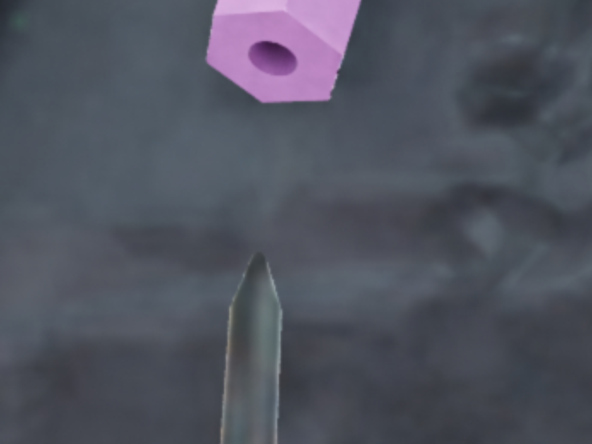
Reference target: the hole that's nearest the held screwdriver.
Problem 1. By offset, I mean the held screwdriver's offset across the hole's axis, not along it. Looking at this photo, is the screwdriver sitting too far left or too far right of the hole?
It's sitting too far right.
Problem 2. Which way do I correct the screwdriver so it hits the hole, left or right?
left
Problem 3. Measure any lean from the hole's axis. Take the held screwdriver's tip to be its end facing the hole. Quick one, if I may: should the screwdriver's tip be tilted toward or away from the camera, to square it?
Toward
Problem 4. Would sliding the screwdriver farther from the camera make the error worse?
No
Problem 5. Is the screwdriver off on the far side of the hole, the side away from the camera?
No
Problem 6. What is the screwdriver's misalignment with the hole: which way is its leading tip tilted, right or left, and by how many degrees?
Left, 11.4 degrees
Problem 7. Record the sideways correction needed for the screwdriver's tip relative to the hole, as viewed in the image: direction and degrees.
Right, 11.4°
